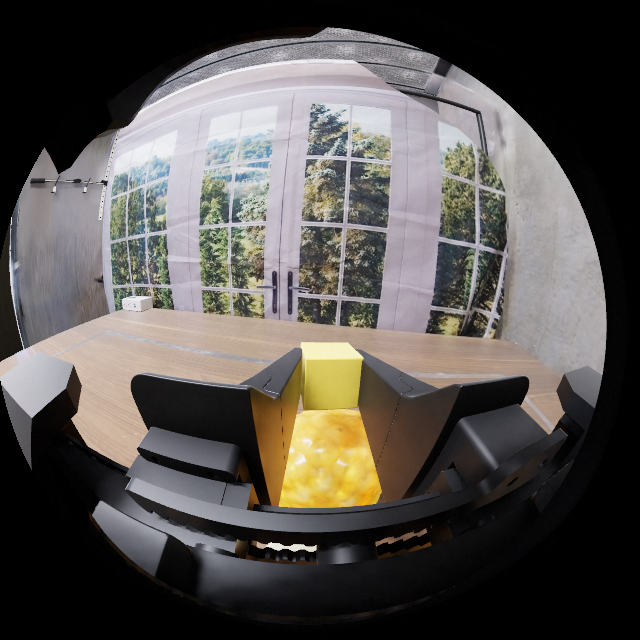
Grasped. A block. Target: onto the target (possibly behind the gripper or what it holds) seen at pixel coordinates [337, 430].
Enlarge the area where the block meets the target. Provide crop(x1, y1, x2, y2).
crop(260, 350, 400, 490)
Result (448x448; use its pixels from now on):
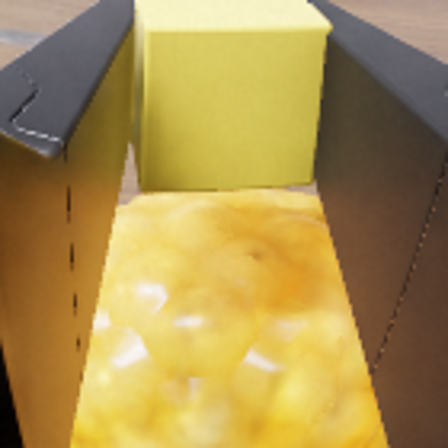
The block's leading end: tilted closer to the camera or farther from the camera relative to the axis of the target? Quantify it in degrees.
closer, 7 deg
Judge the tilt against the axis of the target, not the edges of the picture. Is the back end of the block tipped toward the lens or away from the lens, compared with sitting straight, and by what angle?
Away from the lens, 7°
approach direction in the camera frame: [-0.06, 0.96, 0.29]
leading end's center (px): (213, 150)
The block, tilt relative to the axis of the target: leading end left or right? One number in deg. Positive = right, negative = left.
+1
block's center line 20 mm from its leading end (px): (221, 28)
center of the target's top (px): (247, 258)
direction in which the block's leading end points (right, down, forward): [-0.05, 0.99, 0.16]
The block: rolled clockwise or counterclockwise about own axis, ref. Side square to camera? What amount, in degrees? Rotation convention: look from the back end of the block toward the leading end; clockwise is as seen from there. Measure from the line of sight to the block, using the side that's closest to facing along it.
counterclockwise, 12 deg
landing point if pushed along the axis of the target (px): (202, 268)
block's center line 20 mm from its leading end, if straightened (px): (223, 35)
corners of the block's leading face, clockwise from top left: (126, 117), (271, 113), (314, 187), (139, 196)
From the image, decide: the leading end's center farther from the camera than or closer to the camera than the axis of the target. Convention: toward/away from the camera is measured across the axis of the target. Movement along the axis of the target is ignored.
closer
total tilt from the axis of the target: 8 deg
